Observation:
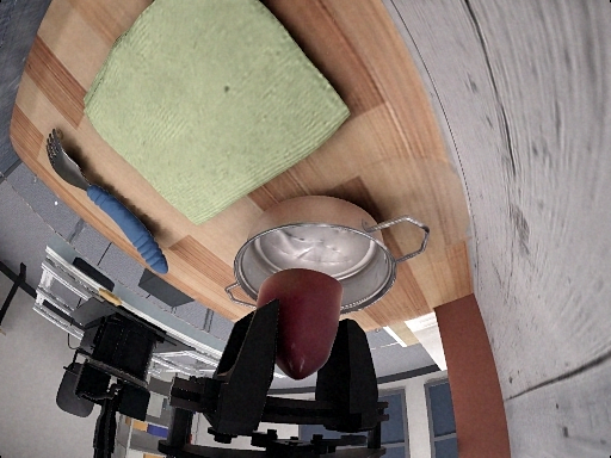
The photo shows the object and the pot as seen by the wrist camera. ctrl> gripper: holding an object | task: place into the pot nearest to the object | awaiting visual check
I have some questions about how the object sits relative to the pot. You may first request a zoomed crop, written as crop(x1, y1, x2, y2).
crop(100, 90, 460, 450)
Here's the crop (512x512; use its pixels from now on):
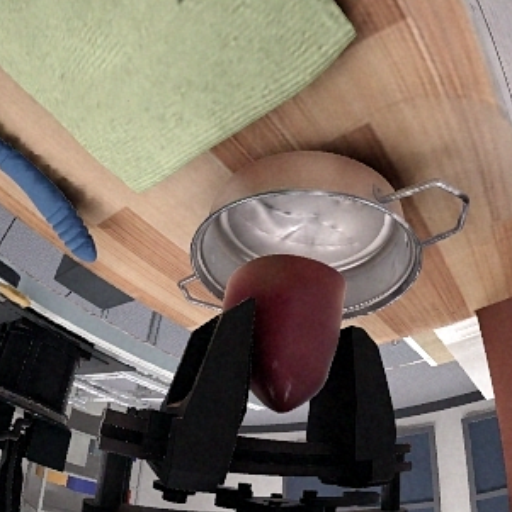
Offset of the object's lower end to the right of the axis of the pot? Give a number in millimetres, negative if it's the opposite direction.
-7.0
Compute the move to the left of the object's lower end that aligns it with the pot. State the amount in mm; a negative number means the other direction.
-7.0
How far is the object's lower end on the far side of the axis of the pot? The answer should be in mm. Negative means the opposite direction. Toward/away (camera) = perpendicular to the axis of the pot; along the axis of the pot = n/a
-20.3
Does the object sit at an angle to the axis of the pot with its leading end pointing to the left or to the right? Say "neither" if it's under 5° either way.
neither
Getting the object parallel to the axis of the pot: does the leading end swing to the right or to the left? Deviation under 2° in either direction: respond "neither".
neither
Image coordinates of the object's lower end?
(285,287)
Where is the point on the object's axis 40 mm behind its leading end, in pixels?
(283,401)
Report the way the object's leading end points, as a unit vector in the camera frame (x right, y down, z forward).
[0.01, -0.71, 0.70]
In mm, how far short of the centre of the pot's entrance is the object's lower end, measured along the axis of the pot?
18.6 mm
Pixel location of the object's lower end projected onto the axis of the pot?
(304,314)
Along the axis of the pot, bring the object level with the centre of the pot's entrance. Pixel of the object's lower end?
(287,244)
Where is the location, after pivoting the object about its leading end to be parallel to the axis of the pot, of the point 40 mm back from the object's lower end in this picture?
(280,401)
